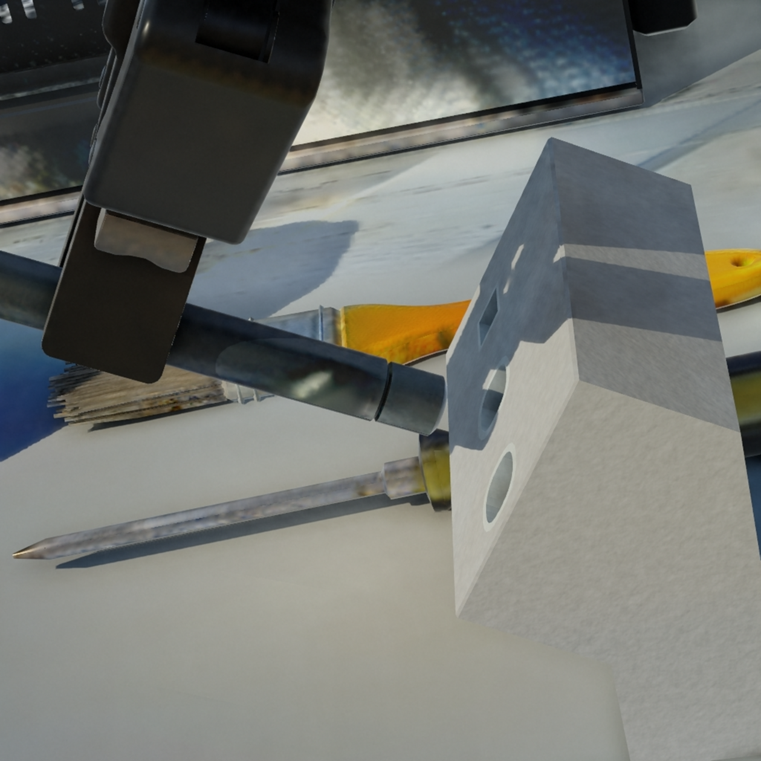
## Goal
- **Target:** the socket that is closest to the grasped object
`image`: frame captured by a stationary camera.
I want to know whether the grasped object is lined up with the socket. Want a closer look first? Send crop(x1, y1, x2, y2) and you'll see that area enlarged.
crop(210, 260, 590, 640)
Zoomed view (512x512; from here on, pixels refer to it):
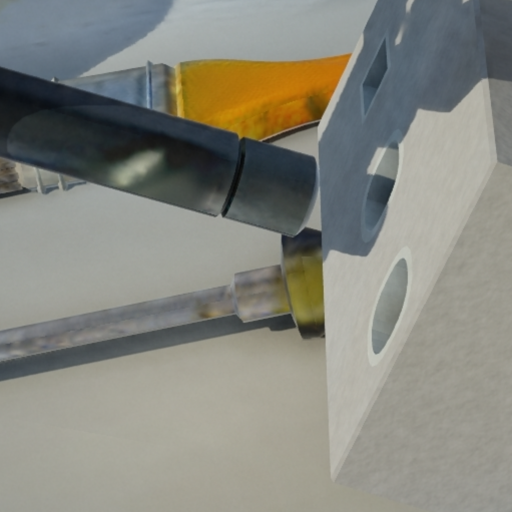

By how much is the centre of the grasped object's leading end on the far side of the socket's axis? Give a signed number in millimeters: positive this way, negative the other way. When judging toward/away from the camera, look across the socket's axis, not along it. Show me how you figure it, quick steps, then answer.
Leading end at (310, 198), socket at (381, 185)
Gap along the axis ≈ 11.1 mm
Pushed straight in, it lands at (385, 222)
Its miss has a component of 14.4 px nearer to the camera
Scale that way ≈ 1.74 px/mm
Offset = 14.4 / 1.74 = 8.3 mm
Answer: -8.3

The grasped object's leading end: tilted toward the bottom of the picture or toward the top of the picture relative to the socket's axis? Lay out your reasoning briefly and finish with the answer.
Leading end at (310, 198)
30 mm back along its center line: (101, 140)
If it were straight, that would be at (104, 132)
The difference has a component of 8.4 px toward the bottom of the picture
At about 7.38 px/mm, that's 8.4 / 7.38 = 1.1 mm
Its tail end leans asin(1.1 / 30) = 2° that way, so its leading end points toward the top of the picture
Answer: up

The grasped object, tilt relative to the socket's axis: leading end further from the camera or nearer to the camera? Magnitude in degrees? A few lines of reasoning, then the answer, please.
Leading end at (310, 198)
30 mm back along its center line: (101, 140)
If it were straight, that would be at (104, 132)
The difference has a component of 1.0 px further from the camera
At about 1.2 px/mm, that's 1.0 / 1.2 = 0.8 mm
Its tail end leans asin(0.8 / 30) = 2° that way, so its leading end points nearer to the camera
Answer: nearer, 2°
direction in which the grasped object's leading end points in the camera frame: [0.95, 0.26, 0.17]
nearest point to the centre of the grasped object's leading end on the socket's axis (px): (308, 162)
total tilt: 3°
